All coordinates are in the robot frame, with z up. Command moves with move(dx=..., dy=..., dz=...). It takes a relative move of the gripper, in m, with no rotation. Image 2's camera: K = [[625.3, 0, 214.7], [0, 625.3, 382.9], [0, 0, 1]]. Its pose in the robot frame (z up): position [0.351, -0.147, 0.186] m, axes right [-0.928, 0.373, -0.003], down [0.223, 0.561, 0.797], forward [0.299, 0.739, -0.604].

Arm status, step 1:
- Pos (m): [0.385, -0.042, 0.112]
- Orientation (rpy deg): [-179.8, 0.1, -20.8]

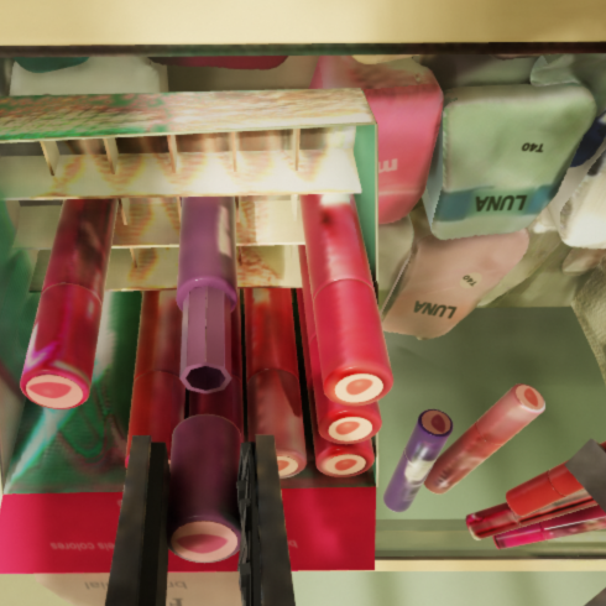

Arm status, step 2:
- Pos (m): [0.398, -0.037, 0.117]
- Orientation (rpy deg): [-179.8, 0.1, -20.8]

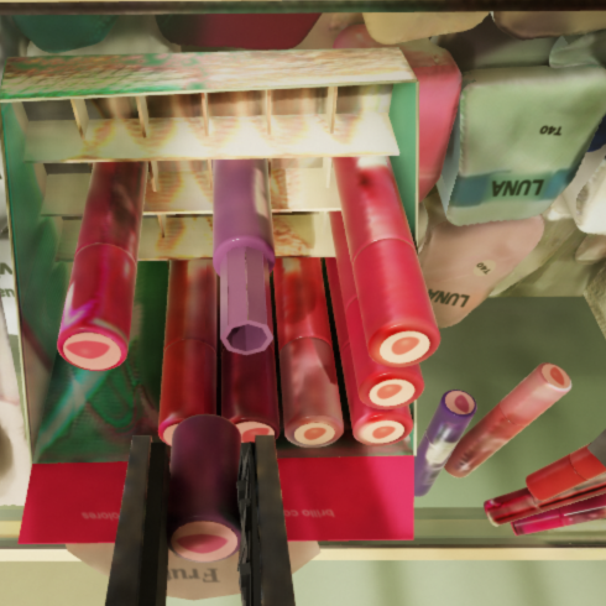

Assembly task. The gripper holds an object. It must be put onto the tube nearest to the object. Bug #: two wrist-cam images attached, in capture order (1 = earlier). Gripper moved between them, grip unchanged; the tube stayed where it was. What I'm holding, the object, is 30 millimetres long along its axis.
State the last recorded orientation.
[-179.8, 0.1, -20.8]
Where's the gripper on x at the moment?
0.398 m
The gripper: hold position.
move(dx=0.000, dy=0.000, dz=0.000)
